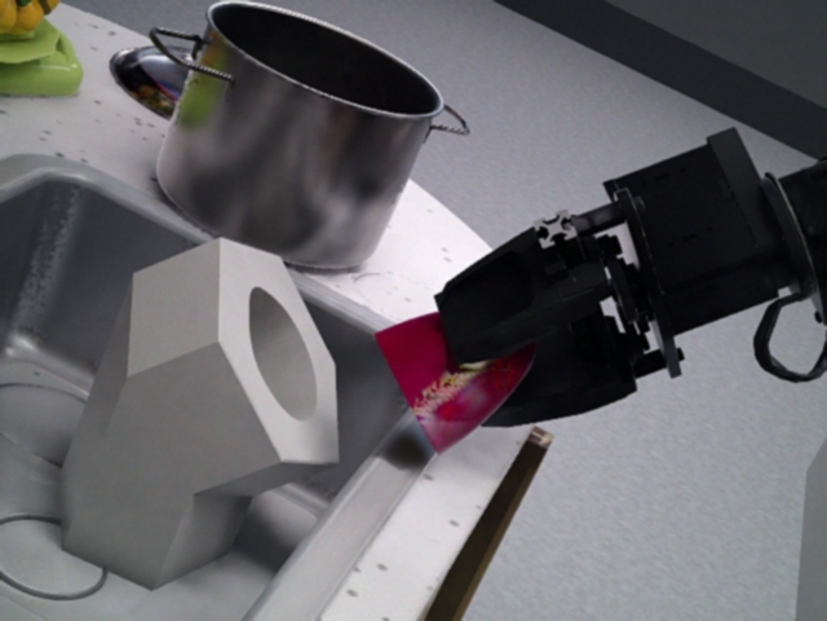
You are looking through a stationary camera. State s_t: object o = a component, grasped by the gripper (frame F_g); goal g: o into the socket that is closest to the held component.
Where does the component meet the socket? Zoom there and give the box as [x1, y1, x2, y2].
[180, 181, 620, 621]
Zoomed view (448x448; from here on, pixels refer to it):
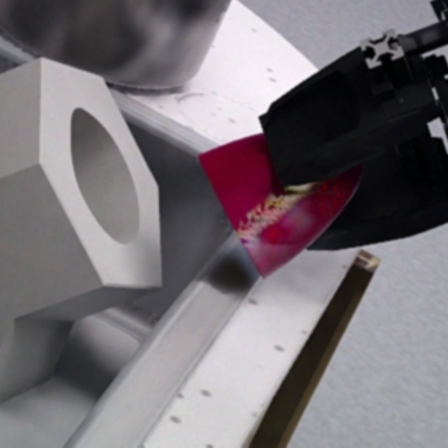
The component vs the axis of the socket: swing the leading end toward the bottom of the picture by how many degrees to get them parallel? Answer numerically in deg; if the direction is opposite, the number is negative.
-8
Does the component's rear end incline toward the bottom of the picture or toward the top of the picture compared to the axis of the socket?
up
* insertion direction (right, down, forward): [-0.89, 0.34, 0.31]
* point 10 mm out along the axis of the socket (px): (132, 164)
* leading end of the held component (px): (231, 217)
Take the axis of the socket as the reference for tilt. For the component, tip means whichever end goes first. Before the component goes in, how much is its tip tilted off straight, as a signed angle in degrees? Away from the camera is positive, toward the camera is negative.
-17°
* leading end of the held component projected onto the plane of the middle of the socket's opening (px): (131, 254)
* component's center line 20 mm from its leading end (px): (289, 186)
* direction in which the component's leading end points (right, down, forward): [-0.88, 0.47, 0.00]
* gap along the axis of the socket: 34.8 mm
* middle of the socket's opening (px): (104, 175)
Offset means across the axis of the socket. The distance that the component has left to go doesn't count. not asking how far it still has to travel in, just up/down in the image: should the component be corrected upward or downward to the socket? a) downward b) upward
b
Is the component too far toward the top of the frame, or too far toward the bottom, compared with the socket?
Too far toward the bottom
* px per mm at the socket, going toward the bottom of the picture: 3.2
